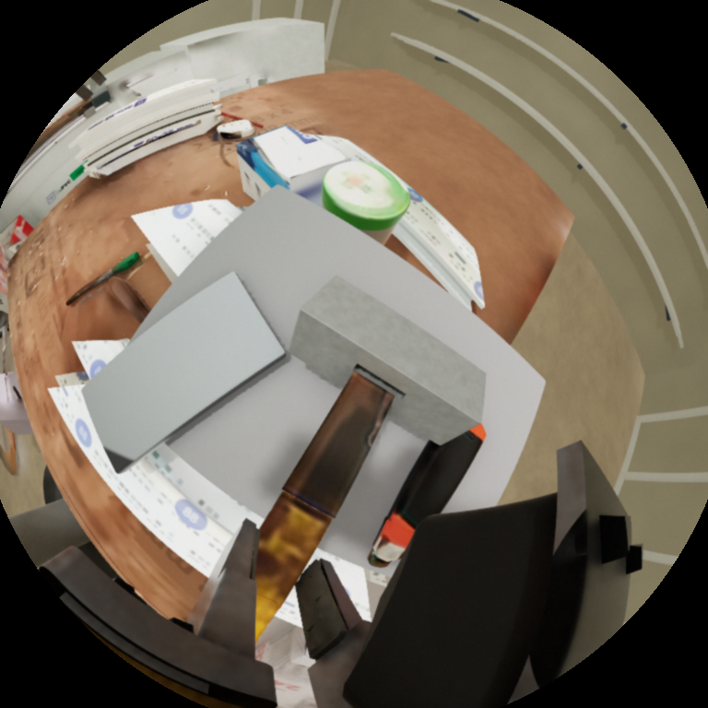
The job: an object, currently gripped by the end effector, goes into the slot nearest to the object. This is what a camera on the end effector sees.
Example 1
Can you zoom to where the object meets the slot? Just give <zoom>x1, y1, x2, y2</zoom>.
<zoom>260, 320, 510, 570</zoom>
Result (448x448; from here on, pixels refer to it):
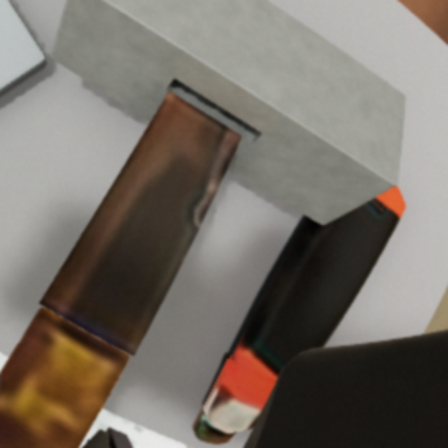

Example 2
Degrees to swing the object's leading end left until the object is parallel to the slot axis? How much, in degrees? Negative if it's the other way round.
1

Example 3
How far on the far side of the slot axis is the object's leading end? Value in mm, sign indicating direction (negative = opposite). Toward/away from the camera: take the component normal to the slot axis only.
1.6

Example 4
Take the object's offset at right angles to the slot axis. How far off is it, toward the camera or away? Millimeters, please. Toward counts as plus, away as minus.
-1.6 mm

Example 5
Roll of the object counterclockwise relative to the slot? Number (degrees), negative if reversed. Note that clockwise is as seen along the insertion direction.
1

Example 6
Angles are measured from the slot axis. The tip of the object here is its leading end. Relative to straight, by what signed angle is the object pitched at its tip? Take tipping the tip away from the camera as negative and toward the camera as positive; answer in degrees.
+5°
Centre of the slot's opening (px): [214, 112]
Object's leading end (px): [205, 114]
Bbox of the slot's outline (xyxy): [165, 77, 263, 143]
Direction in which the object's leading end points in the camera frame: [0.43, -0.67, 0.60]
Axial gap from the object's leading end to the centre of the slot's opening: 0.8 mm
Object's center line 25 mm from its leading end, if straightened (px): [167, 189]
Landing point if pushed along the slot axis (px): [206, 112]
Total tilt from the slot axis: 5°
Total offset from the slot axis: 2.3 mm
